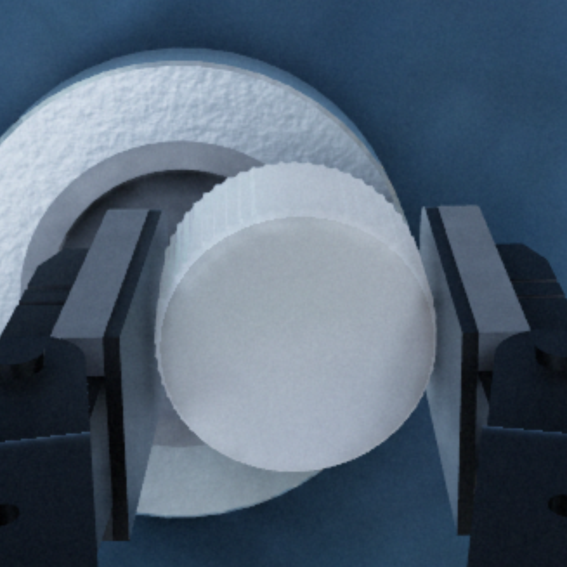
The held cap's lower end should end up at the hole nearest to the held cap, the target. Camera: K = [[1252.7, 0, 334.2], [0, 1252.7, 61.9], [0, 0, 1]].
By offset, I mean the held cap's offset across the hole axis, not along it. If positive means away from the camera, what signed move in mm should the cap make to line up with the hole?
+7.8 mm
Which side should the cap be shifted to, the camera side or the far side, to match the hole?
The far side, 7.8 mm.
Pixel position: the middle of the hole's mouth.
x=181, y=296
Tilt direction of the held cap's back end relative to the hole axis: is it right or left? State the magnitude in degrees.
0°
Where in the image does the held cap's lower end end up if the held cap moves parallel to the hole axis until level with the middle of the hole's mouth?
x=286, y=244
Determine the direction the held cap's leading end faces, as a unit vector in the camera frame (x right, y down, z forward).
[-0.07, -0.21, 0.97]
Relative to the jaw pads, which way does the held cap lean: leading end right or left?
left
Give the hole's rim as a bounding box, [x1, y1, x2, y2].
[49, 169, 310, 419]
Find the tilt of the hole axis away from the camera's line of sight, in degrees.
19°
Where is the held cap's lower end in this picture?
x=291, y=286
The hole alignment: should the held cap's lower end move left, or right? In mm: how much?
left, 14.4 mm
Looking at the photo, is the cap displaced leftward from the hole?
No
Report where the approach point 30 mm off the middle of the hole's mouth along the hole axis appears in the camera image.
x=168, y=382
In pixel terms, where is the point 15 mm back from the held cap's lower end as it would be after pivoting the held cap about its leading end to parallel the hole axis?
x=296, y=329
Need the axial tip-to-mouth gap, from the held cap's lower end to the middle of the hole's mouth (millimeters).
18.4 mm
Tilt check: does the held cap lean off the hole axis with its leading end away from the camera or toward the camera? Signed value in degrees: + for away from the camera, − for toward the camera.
-4
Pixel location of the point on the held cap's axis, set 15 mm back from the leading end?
x=297, y=338
